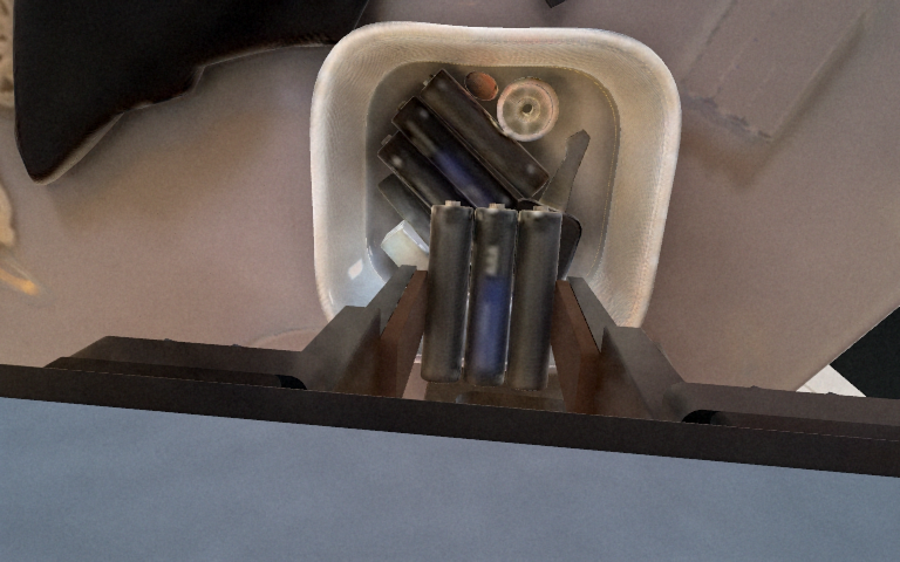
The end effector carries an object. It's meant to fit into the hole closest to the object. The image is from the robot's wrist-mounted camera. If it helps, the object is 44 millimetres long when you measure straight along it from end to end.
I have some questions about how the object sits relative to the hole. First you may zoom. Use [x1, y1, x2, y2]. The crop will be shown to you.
[300, 110, 650, 460]
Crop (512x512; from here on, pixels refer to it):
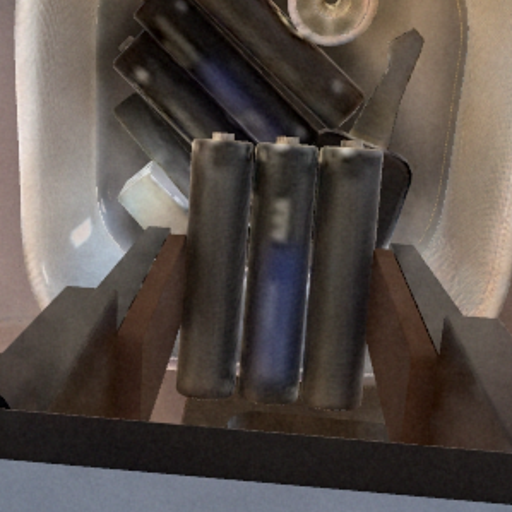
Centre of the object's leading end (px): x=267, y=398
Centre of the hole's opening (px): x=317, y=432
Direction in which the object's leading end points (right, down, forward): [-0.07, 0.99, 0.13]
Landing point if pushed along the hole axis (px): x=262, y=455
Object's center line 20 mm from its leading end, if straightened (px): x=276, y=291
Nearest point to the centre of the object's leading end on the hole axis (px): x=323, y=378

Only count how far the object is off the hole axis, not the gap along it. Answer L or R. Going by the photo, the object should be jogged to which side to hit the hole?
R

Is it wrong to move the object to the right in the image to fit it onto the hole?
No

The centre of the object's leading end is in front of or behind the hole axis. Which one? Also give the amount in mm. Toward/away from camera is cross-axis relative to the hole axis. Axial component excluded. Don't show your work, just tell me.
9.0 mm in front

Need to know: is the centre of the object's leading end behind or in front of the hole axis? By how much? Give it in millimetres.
9.0 mm in front

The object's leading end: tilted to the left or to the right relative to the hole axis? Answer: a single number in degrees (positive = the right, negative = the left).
0.8

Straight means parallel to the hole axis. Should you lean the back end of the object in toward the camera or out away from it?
toward
